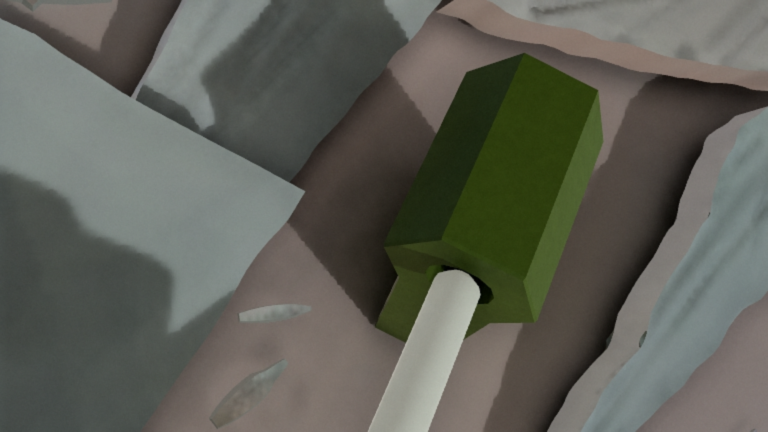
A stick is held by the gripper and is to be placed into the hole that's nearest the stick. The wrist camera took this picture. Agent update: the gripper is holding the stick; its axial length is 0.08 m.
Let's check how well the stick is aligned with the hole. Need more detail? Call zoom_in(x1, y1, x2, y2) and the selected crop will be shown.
zoom_in(300, 152, 580, 432)
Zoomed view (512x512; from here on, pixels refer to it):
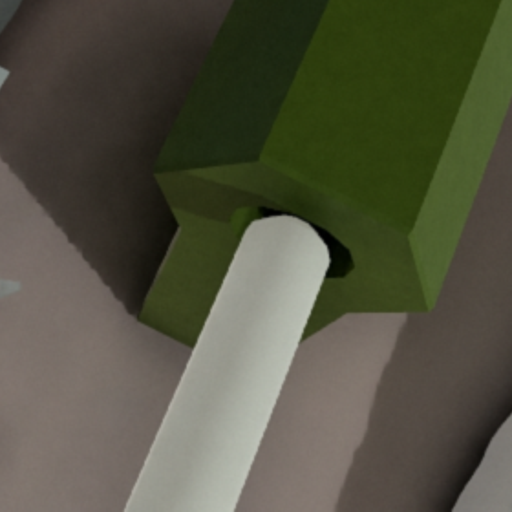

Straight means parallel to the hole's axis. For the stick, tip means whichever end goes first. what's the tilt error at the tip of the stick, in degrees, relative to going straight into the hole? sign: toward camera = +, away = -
-10°

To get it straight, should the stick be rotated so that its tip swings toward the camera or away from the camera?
Toward the camera

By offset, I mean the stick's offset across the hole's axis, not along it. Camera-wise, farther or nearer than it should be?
Nearer

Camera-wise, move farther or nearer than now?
Farther
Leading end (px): (293, 231)
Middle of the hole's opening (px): (291, 243)
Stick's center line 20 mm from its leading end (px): (204, 447)
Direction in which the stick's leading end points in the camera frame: [0.37, -0.72, 0.59]
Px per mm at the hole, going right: 12.5

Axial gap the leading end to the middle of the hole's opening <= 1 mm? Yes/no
Yes
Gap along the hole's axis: 0.6 mm
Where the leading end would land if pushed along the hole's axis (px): (296, 225)
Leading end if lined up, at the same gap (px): (288, 249)
